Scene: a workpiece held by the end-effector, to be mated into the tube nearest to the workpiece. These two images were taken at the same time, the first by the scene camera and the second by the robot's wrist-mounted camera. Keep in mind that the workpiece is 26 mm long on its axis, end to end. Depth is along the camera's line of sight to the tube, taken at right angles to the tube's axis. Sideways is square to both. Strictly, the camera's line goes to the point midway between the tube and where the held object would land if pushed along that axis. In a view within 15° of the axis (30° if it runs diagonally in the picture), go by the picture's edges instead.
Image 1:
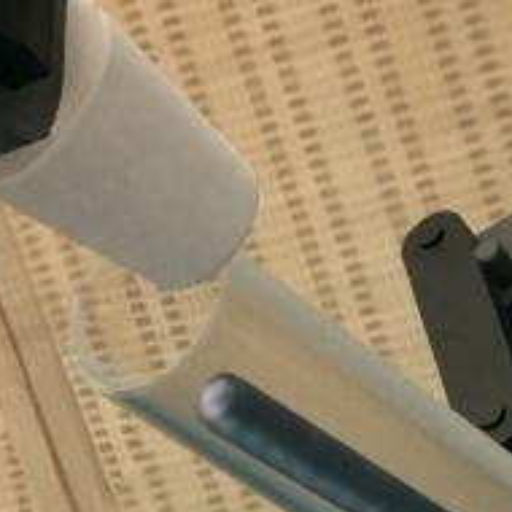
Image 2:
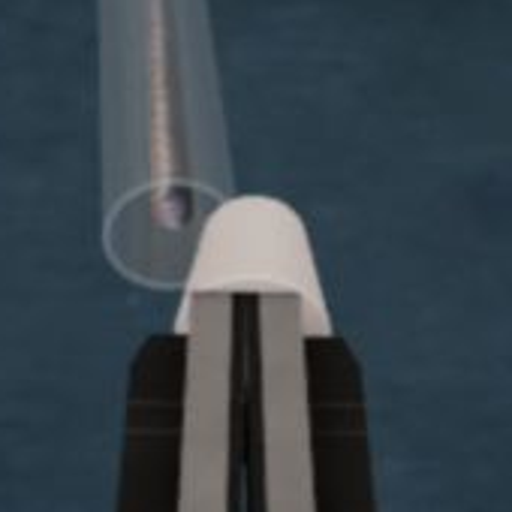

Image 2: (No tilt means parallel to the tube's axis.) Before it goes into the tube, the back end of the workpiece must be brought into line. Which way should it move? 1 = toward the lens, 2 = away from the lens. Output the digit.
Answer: 2
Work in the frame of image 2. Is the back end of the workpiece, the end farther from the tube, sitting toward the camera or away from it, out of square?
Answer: Toward the camera
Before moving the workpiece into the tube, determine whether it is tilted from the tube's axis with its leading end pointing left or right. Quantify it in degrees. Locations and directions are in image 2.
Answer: Right, 6.1°
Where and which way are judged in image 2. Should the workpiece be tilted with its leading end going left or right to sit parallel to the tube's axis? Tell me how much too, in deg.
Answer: Left, 6.1°
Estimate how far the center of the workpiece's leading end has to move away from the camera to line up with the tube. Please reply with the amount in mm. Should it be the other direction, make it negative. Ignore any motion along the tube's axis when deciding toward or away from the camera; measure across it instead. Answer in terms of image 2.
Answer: 2.0
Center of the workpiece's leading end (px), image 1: [206, 227]
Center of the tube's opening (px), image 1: [142, 303]
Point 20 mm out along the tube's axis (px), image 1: [21, 215]
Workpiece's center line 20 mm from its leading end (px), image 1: [68, 123]
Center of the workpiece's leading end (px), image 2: [254, 238]
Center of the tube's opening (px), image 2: [172, 237]
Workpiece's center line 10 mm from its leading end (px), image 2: [253, 276]
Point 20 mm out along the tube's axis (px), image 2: [181, 325]
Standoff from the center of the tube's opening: 5.4 mm
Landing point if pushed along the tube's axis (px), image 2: [250, 216]
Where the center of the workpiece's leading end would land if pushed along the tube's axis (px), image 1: [237, 251]
